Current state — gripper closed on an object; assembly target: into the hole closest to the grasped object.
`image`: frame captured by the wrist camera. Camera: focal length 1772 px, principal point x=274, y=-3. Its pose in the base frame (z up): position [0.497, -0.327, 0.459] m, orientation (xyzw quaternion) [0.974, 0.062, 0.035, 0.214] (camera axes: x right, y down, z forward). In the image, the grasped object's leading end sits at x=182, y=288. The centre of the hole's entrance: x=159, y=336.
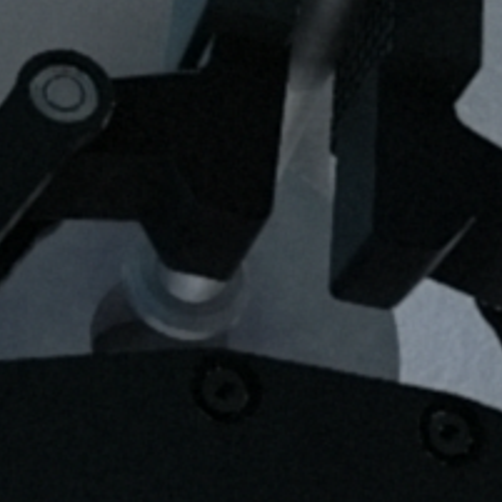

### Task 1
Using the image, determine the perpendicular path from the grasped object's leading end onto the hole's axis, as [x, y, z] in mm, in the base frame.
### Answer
[-0.5, -0.3, 0.6]
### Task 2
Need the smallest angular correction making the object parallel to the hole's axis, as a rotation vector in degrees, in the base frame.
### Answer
[8, -3, 3]
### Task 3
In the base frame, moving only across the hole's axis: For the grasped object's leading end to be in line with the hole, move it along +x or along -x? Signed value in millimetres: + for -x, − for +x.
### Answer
1
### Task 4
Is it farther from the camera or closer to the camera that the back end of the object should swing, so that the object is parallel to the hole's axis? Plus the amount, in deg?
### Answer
8.9 degrees closer
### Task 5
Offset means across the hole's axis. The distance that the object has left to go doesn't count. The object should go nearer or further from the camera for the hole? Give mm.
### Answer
Nearer, 1 mm.
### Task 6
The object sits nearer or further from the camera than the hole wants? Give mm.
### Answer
Further, 1 mm.
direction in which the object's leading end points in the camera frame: [-0.28, 0.64, 0.71]
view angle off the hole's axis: 24.2 degrees
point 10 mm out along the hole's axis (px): x=173, y=301
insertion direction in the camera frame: [-0.21, 0.54, 0.81]
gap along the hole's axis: 12 mm
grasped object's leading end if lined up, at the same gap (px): x=177, y=293
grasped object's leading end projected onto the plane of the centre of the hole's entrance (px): x=164, y=332
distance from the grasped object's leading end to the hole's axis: 1 mm
